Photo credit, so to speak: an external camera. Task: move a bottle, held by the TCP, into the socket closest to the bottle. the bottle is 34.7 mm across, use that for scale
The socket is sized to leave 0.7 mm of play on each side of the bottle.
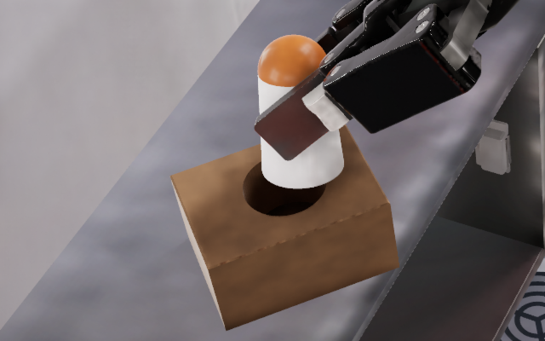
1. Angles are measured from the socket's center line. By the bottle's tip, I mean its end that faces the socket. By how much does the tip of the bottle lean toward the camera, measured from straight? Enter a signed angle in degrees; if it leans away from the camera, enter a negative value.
15°

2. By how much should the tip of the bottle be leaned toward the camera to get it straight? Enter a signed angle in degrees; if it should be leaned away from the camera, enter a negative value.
-15°

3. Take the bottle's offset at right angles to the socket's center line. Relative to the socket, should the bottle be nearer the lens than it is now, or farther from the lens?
Nearer

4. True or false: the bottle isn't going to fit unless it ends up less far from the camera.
True

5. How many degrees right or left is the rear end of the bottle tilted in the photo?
5° right.

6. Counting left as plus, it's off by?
-9 mm

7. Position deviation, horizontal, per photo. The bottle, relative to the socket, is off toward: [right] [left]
Right

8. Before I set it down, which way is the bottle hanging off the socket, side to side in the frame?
Right
